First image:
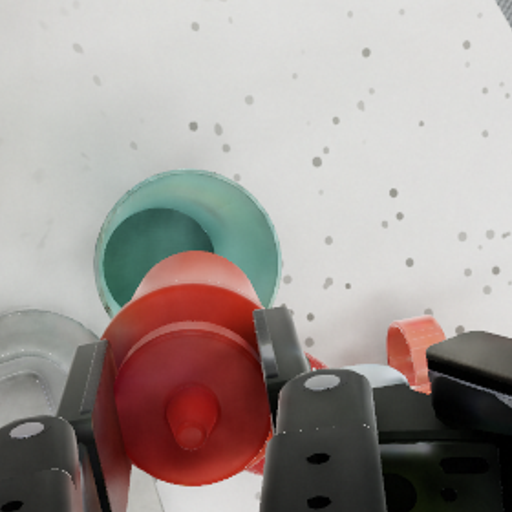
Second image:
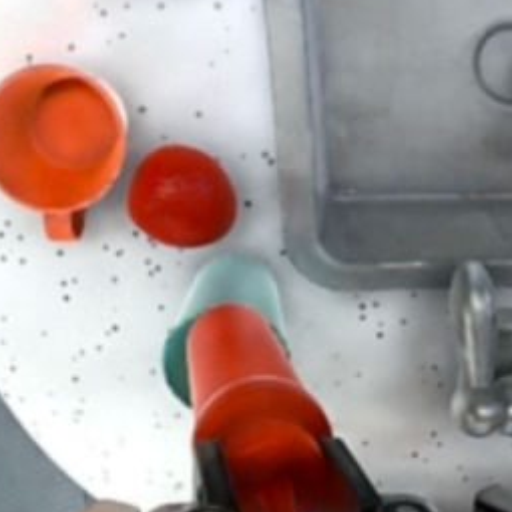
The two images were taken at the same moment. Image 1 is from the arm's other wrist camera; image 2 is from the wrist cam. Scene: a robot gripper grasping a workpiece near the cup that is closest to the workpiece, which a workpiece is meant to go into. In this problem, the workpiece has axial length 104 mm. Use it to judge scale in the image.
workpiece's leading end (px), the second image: x=229, y=343
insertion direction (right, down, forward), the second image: [0.18, -0.50, 0.85]
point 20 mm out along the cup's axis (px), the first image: x=201, y=265
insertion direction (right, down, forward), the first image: [-0.12, -0.11, 0.99]
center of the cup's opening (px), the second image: x=225, y=366
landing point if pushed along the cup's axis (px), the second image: x=230, y=338
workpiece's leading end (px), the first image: x=195, y=312
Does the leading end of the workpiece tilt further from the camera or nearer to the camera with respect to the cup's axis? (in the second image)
further
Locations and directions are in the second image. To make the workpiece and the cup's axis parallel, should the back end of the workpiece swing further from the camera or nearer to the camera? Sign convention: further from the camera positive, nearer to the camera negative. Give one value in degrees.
6.8
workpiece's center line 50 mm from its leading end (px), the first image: x=193, y=356
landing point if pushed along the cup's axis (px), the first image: x=193, y=311
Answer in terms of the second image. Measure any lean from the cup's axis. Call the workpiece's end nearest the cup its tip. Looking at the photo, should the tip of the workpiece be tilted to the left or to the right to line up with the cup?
To the right.
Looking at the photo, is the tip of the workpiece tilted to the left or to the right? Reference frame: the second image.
To the left.
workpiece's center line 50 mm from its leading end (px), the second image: x=250, y=410
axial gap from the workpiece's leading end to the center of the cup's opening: 3.8 mm
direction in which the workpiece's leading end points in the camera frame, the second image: [0.01, -0.41, 0.91]
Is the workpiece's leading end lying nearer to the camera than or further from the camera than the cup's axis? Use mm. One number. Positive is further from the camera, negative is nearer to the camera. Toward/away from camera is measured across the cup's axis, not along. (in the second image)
-11.7
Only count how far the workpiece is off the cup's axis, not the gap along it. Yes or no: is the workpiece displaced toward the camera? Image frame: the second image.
Yes
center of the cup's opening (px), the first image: x=189, y=265
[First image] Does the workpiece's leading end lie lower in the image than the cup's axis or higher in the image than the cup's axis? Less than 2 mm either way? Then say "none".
lower
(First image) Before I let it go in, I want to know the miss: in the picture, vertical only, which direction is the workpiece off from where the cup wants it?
Down
